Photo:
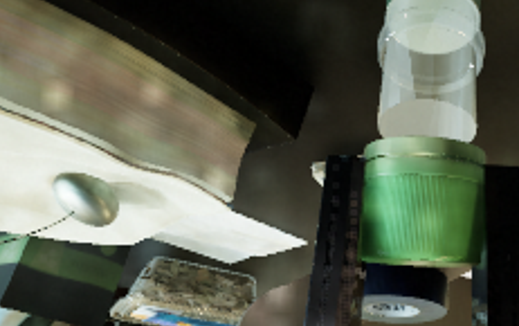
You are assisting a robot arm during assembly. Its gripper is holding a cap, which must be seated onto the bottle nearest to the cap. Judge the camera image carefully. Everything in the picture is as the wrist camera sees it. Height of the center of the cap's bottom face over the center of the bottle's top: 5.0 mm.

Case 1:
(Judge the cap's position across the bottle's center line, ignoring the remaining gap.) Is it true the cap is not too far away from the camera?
No

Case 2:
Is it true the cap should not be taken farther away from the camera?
Yes

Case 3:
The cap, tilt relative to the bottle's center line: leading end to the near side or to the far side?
Near side

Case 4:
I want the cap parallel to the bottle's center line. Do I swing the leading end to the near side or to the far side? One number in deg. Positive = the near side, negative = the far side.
-16
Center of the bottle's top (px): (427, 129)
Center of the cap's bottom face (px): (425, 152)
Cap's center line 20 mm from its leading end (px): (420, 250)
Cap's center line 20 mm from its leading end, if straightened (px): (421, 243)
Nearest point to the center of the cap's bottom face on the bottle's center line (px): (426, 149)
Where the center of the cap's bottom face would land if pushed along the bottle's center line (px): (426, 132)
